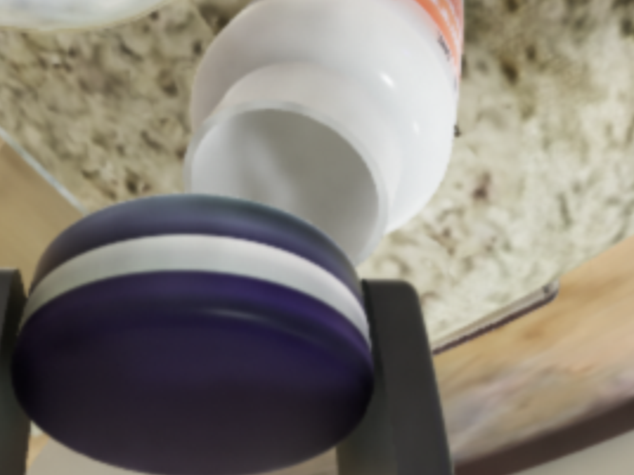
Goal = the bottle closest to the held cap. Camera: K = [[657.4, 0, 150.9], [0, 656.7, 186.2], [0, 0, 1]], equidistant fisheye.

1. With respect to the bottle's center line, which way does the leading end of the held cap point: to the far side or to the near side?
Near side
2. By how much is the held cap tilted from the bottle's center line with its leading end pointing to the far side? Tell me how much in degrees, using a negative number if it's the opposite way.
-2
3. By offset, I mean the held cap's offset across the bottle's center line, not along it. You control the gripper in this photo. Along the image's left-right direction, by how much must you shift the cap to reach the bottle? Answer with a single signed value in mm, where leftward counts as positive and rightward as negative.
-2.9 mm
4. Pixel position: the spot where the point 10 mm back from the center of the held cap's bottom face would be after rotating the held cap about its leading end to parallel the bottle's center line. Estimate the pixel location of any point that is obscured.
(161,367)
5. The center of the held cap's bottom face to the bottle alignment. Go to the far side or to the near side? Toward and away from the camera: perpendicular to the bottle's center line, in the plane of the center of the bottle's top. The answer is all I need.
Far side
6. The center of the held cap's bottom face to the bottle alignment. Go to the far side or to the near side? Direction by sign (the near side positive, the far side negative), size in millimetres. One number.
-2.3
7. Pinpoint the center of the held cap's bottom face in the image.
(196,309)
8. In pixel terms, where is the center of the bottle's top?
(281,198)
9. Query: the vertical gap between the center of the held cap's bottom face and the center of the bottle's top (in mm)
30.3 mm
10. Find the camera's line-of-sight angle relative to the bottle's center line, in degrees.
38°
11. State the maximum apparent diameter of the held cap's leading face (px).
328 px
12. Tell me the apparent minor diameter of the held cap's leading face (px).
199 px
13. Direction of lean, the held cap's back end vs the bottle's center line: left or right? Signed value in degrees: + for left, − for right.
-22
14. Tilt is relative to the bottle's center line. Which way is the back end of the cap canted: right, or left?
It's canted right.
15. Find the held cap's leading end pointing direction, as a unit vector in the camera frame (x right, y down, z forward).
[0.09, -0.68, 0.72]
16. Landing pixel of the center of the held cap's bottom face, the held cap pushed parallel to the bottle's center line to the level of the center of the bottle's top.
(271,178)
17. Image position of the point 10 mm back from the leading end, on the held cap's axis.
(192,380)
